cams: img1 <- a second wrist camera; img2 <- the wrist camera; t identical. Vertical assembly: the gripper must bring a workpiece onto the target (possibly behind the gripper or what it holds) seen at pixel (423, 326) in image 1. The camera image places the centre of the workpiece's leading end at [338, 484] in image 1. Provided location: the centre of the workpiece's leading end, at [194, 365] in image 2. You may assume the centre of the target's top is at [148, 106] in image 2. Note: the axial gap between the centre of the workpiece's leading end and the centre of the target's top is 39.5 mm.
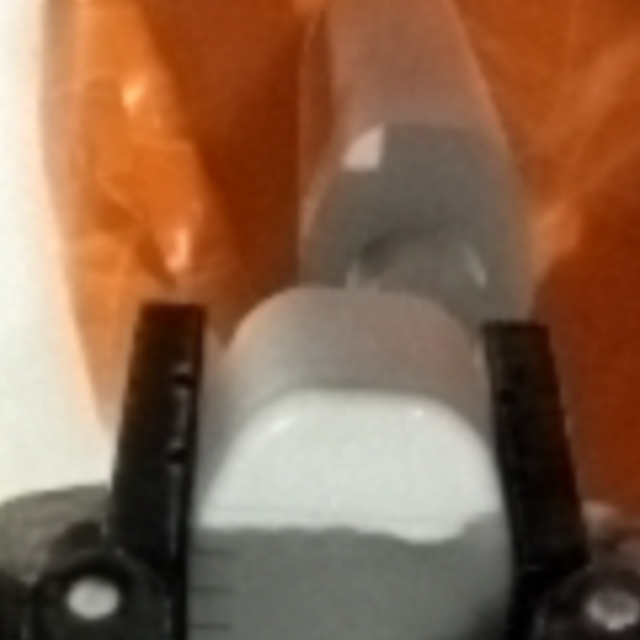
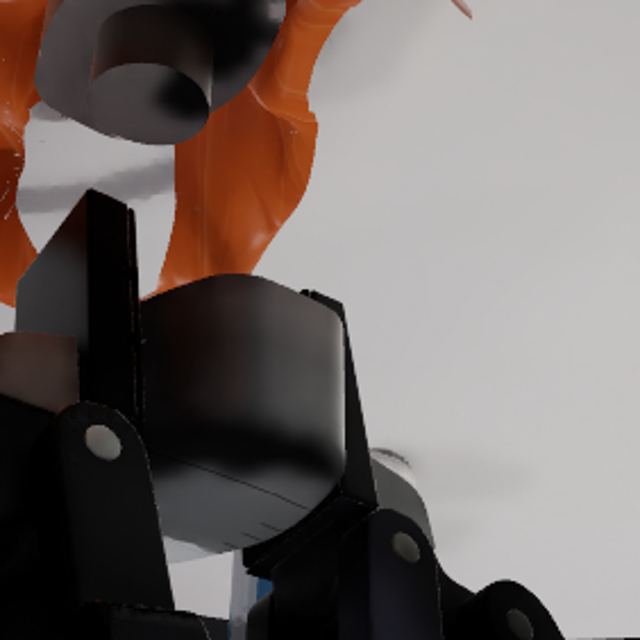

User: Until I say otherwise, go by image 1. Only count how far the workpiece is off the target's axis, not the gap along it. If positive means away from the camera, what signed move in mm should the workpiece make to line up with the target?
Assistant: +2 mm
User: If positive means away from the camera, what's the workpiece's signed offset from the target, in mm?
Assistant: -2 mm
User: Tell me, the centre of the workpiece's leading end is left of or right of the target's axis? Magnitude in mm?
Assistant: 11 mm left
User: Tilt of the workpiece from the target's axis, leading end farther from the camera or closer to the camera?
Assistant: closer
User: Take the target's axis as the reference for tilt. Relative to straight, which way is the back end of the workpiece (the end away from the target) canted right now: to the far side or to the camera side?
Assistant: Far side
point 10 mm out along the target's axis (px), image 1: [429, 362]
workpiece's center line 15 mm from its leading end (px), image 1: [343, 572]
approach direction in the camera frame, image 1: [-0.12, -0.23, 0.97]
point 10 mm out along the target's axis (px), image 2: [142, 159]
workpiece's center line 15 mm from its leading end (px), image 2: [188, 463]
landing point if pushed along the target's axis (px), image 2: [212, 140]
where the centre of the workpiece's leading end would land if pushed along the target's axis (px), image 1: [329, 317]
